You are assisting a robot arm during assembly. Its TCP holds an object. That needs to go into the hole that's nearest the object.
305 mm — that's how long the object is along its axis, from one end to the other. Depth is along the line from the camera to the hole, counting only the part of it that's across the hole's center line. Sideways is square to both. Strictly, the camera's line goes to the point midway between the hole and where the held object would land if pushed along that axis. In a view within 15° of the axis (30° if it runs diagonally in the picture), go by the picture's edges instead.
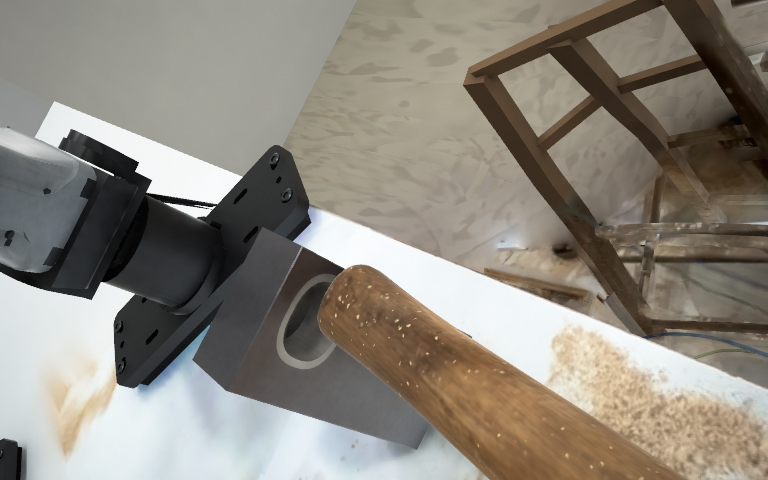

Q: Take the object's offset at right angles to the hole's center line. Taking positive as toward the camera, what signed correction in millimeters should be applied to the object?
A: +0.8 mm

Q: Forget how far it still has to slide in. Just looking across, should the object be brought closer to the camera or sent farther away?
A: closer

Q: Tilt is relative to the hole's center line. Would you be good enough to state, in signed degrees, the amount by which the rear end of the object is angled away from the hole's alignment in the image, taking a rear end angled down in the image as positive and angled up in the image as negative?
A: +6°

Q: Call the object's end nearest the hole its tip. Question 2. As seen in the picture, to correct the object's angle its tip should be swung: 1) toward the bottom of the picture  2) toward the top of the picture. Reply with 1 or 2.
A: 1

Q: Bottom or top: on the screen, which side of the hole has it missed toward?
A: top

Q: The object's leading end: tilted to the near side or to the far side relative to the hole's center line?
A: Far side
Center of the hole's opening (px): (316, 321)
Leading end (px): (345, 297)
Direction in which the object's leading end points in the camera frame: [-0.51, -0.29, 0.81]
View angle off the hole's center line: 40 degrees
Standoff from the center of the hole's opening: 6.5 mm
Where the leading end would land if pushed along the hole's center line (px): (335, 292)
